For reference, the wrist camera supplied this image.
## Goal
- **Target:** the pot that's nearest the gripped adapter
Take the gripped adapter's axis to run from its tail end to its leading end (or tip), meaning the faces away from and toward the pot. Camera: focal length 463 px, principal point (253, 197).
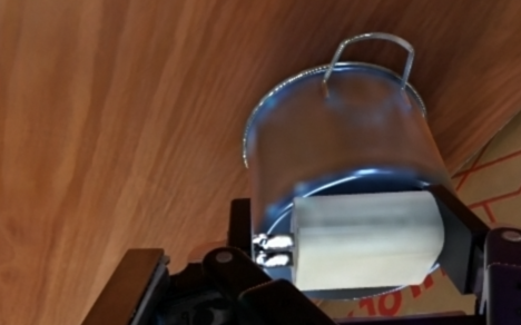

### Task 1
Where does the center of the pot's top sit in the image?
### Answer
(360, 249)
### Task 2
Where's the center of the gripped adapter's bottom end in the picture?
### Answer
(353, 216)
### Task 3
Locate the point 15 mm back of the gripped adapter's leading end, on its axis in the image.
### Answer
(360, 250)
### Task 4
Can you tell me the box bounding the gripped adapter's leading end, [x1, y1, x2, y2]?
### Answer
[289, 187, 427, 240]
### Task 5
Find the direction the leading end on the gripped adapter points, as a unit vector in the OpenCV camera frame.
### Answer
[-0.04, -0.80, 0.60]
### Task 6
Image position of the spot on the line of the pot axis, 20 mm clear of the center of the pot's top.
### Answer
(370, 290)
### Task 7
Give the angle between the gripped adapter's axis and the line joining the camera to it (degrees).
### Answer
57 degrees
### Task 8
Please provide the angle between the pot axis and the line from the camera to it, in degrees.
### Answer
55 degrees
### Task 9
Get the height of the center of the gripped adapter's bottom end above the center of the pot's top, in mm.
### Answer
3.1 mm
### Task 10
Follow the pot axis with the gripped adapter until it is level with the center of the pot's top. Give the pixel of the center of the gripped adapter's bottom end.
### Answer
(351, 209)
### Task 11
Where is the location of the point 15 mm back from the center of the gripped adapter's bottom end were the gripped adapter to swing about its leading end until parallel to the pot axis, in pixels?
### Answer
(361, 248)
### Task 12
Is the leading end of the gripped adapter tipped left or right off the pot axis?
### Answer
Right
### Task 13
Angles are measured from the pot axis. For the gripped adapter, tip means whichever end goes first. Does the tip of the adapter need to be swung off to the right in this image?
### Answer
No.
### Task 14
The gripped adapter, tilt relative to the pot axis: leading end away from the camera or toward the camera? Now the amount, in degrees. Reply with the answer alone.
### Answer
Toward, 6 degrees
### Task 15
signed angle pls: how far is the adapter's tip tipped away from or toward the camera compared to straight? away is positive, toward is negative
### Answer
-6°
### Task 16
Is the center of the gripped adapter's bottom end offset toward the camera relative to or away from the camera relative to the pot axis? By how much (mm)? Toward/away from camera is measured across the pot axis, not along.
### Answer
Toward, 26.7 mm
